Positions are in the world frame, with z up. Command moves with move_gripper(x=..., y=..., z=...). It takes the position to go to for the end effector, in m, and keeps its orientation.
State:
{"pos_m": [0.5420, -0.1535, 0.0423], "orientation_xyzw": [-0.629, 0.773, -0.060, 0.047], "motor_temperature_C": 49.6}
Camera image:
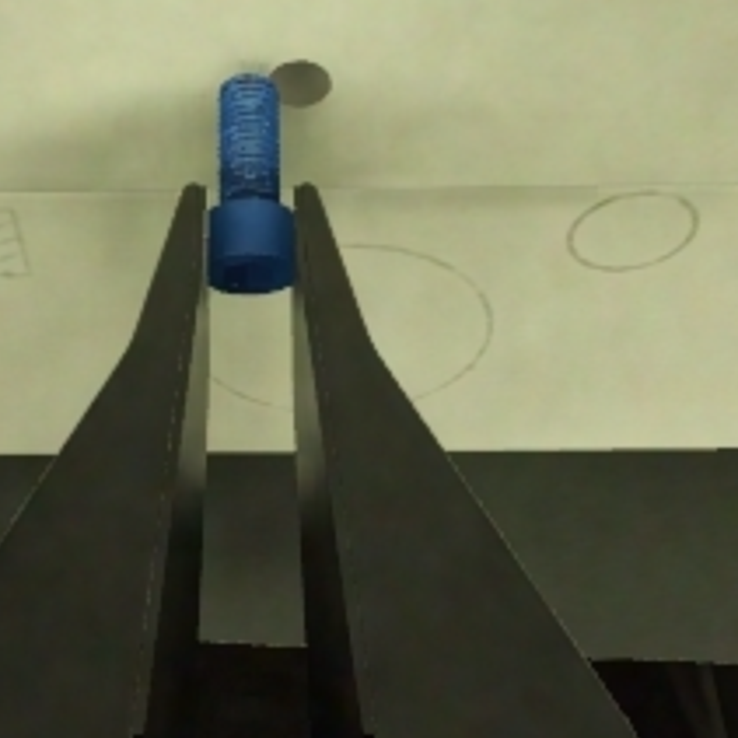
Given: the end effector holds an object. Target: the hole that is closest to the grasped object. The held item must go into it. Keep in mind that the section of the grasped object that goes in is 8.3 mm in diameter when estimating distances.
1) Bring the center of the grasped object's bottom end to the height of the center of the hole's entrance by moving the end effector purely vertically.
move_gripper(x=0.5420, y=-0.1535, z=0.0401)
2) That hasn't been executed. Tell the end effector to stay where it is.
move_gripper(x=0.5420, y=-0.1535, z=0.0423)
